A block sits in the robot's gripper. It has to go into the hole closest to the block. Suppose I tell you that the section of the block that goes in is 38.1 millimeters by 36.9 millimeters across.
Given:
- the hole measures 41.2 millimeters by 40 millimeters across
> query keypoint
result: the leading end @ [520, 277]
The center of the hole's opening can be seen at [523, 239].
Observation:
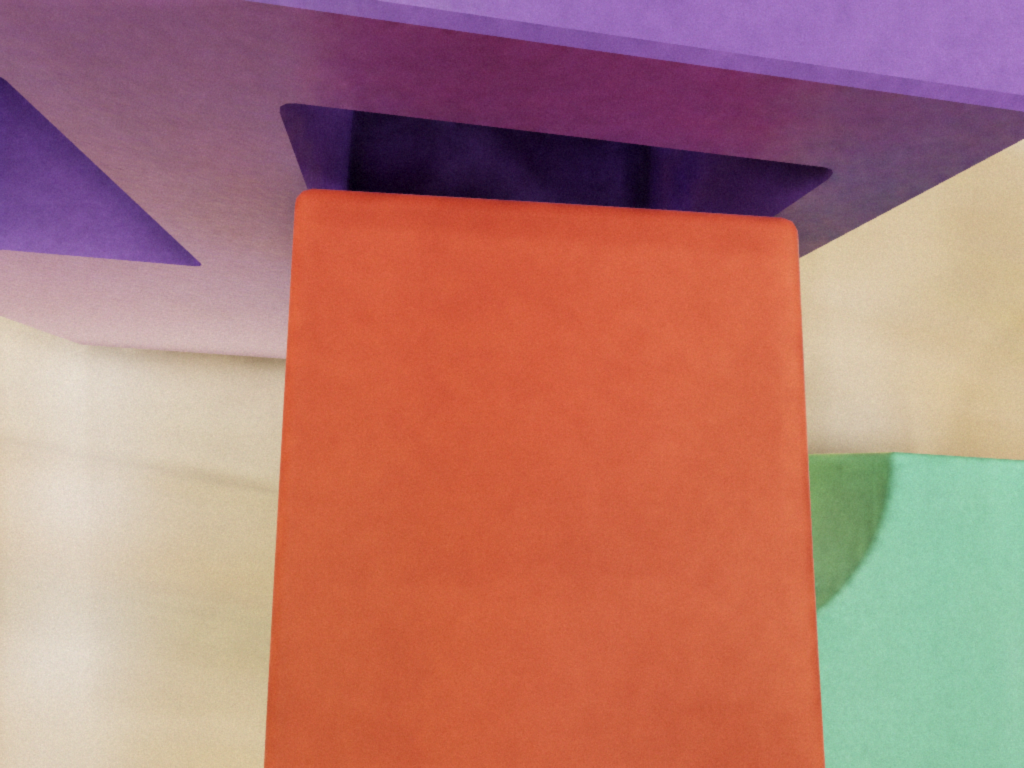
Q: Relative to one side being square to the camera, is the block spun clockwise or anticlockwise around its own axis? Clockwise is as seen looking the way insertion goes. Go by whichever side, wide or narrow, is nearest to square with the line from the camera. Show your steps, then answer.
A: Across its leading end, its midline runs from [330, 267] to [698, 286]
Square to the camera, that would run from [335, 275] to [707, 279]
So it's rolled about 8° clockwise
Final answer: Clockwise
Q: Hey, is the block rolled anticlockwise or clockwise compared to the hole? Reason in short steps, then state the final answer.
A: Across its leading end, its midline runs from [330, 267] to [698, 286]
Matched to the hole, that would run from [329, 265] to [696, 287]
So it's rolled about 2° anticlockwise
Final answer: Anticlockwise
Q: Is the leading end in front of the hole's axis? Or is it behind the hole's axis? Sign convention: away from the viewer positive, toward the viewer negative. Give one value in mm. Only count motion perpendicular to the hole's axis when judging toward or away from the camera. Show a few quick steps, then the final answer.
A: Leading end at [520, 277], hole at [523, 239]
Gap along the axis ≈ 3.8 mm
Pushed straight in, it lands at [522, 239]
Its miss has a component of 0.9 px away from the viewer
Scale that way ≈ 3.51 px/mm
Offset = 0.9 / 3.51 = 0.3 mm
Final answer: 0.3
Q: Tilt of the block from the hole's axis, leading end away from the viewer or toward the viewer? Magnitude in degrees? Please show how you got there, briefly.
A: Leading end at [520, 277]
30 mm back along its center line: [516, 590]
If it were straight, that would be at [506, 589]
The difference has a component of 1.0 px toward the viewer
At about 2.01 px/mm, that's 1.0 / 2.01 = 0.5 mm
Its back end leans asin(0.5 / 30) = 1° that way, so its leading end points away from the viewer
Final answer: Away, 1°
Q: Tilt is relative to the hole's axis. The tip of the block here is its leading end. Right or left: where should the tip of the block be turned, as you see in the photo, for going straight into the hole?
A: right
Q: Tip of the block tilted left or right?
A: Left
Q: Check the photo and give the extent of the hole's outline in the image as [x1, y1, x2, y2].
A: [269, 99, 842, 305]
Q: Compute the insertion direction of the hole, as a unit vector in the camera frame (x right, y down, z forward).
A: [0.05, -0.99, 0.13]
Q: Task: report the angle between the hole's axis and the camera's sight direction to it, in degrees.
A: 70°
